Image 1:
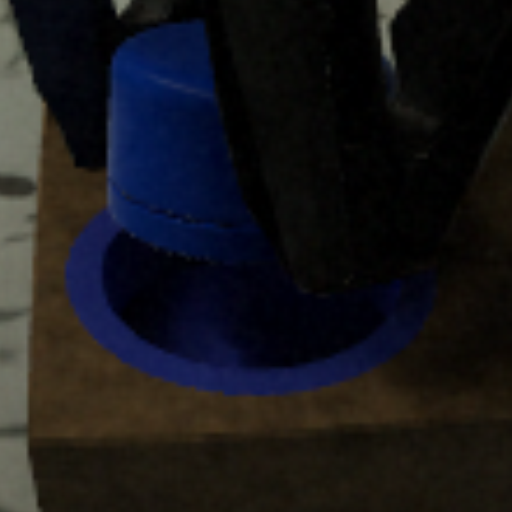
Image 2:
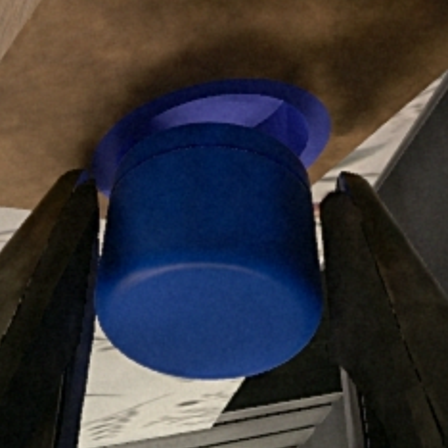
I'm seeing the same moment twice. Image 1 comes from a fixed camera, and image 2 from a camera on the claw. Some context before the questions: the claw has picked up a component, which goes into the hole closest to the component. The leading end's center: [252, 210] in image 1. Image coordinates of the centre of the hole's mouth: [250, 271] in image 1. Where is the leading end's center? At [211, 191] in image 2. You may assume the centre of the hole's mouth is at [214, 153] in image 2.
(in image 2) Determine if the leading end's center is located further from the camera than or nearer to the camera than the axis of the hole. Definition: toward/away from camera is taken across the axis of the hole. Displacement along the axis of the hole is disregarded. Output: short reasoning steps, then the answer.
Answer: Image 2: leading end at [211, 191], hole at [214, 153]
Image 1: leading end at [252, 210], hole at [250, 271]
Let g be the gap along the axis, d the offset away from image 2's camera, and s the offset to the right in image 2
s ≈ -1.4 mm
In image 2 it looks 4.9 mm out along the axis: 0.89 g + 0.46 d = 4.9
In image 1 it looks 6.5 mm out along the axis: 0.79 g - 0.41 d - 0.45 s = 6.5
Solving: g = 6.5 mm, d = -1.9 mm
So: Nearer
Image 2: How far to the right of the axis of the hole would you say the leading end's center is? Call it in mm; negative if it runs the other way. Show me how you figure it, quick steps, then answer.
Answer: Leading end at [211, 191], hole at [214, 153]
Gap along the axis ≈ 6.4 mm
Pushed straight in, it lands at [205, 150]
Its miss has a component of 8.9 px to the left
Scale that way ≈ 6.2 px/mm
Offset = 8.9 / 6.2 = 1.4 mm
So: -1.4
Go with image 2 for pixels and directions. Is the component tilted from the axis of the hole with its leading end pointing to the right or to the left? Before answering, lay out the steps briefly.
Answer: Leading end at [211, 191]
10 mm back along its center line: [209, 261]
If it were straight, that would be at [223, 266]
The difference has a component of 12.1 px to the left
At about 7.33 px/mm, that's 12.1 / 7.33 = 1.7 mm
Its tail end leans asin(1.7 / 10) = 10° that way, so its leading end points to the right
So: Right
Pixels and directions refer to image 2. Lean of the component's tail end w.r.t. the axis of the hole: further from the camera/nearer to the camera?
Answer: Nearer
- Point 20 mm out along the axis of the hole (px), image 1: [247, 111]
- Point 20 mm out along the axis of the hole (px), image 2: [239, 299]
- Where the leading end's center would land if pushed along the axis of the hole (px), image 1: [253, 258]
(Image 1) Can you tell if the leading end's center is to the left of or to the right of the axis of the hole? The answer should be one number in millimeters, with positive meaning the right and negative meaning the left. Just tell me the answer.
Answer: +0.3
